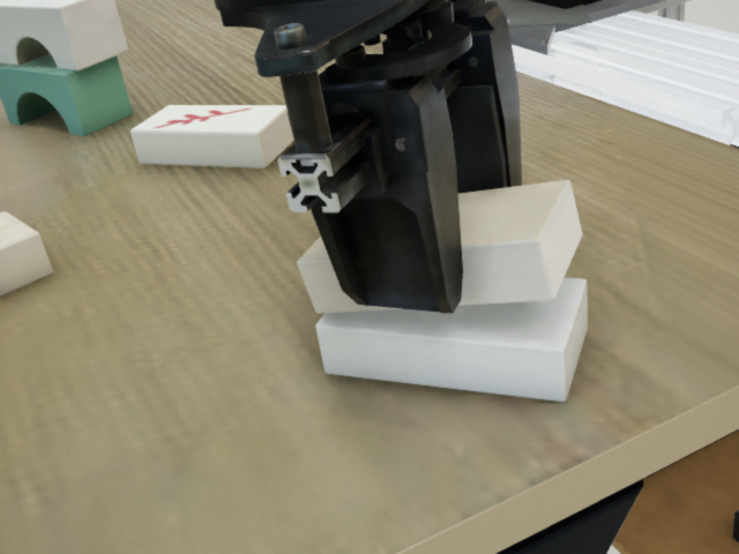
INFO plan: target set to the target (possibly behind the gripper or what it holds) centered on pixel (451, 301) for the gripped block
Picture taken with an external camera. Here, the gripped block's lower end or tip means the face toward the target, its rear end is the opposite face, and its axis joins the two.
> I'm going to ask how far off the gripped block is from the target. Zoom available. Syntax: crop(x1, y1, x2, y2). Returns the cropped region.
crop(240, 0, 670, 430)
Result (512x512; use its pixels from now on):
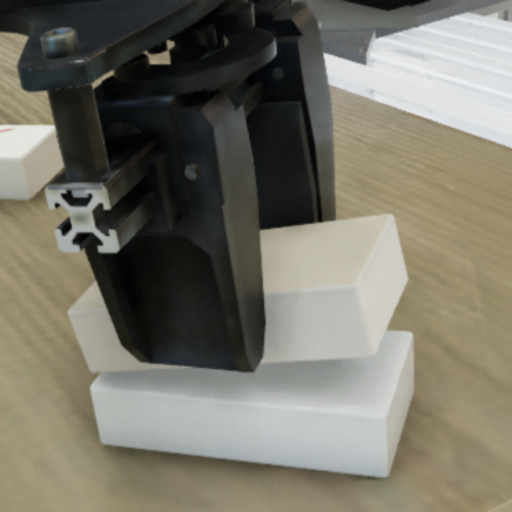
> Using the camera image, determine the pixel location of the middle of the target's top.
(251, 358)
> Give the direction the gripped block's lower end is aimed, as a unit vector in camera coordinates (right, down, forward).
[0.30, 0.86, 0.41]
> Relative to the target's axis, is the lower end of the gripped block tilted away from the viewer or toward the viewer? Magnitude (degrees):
4 deg toward
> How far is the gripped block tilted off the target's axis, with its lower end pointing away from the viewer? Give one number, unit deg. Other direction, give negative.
-4
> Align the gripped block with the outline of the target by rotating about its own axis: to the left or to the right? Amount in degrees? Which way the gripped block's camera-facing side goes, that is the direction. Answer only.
3 deg right
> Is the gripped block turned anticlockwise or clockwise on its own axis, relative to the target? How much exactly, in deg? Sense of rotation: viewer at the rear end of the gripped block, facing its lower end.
3 deg clockwise
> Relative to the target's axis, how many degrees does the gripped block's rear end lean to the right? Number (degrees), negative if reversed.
-10
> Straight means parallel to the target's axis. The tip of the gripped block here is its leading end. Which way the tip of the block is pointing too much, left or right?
It points too much to the right.
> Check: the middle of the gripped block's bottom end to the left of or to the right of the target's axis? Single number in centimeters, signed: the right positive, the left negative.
0.0
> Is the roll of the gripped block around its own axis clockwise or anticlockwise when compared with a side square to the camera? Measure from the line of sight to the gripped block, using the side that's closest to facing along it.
Clockwise
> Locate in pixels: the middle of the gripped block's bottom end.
(246, 328)
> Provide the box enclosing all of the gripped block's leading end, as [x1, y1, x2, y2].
[88, 279, 409, 374]
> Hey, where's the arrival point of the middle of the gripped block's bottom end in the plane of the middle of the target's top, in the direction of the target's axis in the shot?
(249, 357)
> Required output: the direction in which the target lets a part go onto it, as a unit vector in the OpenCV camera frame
[0.14, 0.86, 0.50]
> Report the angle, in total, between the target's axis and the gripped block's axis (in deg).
11
